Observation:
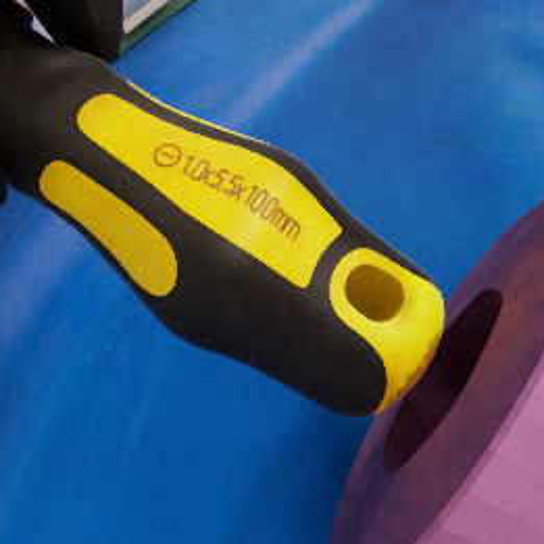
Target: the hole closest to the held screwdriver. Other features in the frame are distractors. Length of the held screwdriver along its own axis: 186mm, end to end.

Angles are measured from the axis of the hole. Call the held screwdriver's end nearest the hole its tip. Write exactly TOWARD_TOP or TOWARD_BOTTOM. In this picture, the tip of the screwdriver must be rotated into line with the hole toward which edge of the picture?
TOWARD_TOP
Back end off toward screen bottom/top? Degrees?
Toward screen top, 2.7°
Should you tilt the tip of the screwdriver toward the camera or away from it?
toward
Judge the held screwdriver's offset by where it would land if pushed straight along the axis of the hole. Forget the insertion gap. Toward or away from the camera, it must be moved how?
Toward the camera
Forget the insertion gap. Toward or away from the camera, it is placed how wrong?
Too far away from the camera
